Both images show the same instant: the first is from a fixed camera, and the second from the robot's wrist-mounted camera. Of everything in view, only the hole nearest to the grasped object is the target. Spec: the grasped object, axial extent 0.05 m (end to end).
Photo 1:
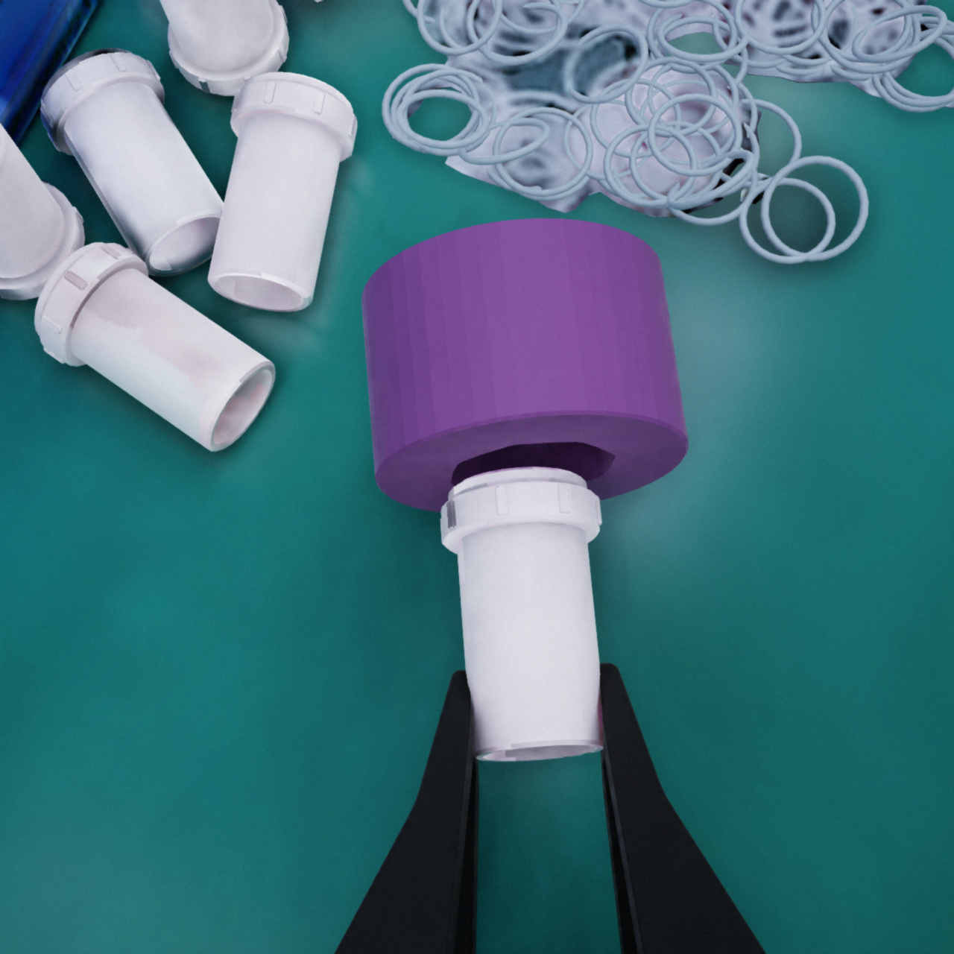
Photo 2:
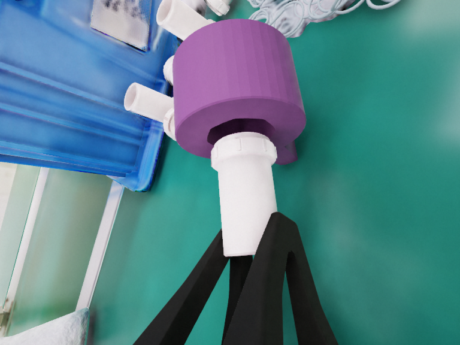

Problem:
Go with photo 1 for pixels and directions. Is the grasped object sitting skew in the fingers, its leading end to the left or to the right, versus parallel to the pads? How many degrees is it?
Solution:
Left, 2°
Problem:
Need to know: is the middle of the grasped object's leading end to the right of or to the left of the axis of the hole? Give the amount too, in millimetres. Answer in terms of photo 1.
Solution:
Left, 3.2 mm
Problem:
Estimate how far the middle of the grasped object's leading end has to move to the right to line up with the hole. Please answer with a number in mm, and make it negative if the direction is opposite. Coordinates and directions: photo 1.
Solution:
3.2
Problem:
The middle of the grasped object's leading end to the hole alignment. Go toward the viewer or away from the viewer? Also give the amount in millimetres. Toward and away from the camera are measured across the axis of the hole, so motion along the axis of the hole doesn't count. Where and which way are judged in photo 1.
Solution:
Toward, 4.0 mm
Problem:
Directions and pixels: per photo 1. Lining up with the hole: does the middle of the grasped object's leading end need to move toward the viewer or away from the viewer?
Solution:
Toward
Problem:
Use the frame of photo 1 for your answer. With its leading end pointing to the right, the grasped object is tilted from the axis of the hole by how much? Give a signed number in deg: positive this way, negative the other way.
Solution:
1
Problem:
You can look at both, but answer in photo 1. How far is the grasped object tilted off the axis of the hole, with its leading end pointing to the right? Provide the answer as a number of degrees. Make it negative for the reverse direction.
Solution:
1
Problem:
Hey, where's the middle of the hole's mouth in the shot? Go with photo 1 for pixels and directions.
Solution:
x=532, y=470
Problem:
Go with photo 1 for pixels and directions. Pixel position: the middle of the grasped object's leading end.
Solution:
x=517, y=487
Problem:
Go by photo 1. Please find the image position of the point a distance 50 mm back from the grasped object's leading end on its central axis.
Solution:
x=539, y=750
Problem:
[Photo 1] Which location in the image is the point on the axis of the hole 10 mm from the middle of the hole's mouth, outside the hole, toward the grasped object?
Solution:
x=538, y=520
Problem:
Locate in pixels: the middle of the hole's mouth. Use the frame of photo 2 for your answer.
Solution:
x=240, y=135
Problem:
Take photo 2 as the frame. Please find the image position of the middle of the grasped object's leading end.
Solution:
x=241, y=144
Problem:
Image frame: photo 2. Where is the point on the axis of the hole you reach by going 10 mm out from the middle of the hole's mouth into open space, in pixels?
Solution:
x=243, y=155
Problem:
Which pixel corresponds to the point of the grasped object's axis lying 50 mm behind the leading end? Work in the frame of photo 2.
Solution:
x=253, y=253
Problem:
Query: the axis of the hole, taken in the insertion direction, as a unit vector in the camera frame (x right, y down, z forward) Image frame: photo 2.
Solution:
[-0.10, -0.94, 0.33]
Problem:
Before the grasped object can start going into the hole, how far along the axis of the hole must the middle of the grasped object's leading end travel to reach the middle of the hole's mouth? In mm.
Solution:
1.9 mm
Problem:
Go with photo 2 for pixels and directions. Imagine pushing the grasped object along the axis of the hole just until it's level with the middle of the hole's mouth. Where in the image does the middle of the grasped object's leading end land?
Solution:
x=241, y=140
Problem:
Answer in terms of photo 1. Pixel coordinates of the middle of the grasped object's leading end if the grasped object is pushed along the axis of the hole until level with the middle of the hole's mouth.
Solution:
x=516, y=478
